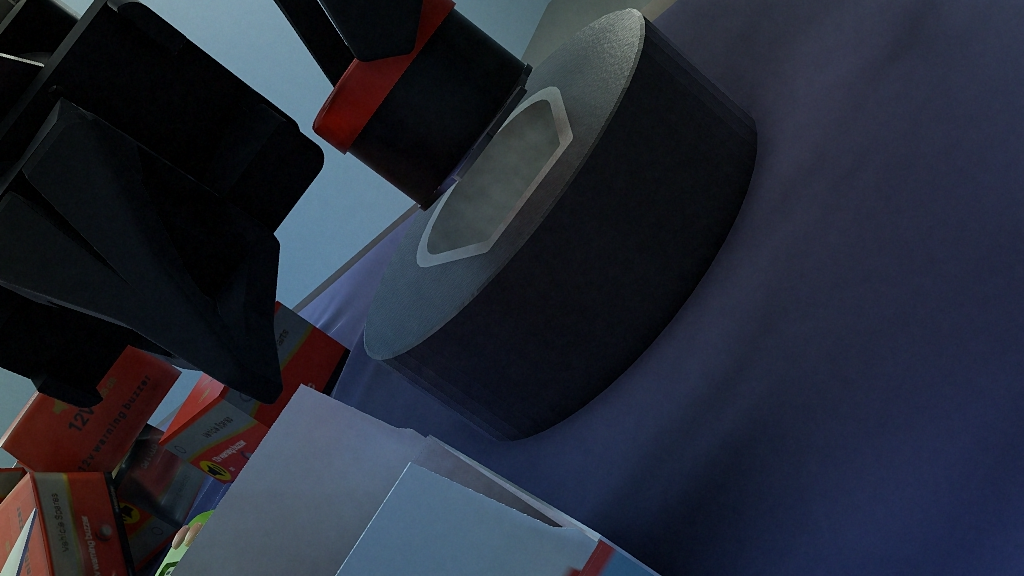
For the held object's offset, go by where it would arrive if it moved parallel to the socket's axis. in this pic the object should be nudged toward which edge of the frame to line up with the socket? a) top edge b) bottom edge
b
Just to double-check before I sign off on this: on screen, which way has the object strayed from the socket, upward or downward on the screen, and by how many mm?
Upward, 6.5 mm
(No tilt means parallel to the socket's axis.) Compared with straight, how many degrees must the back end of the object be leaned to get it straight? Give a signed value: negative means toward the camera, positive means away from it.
-8°
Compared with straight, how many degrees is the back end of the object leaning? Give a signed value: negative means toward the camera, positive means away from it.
+8°
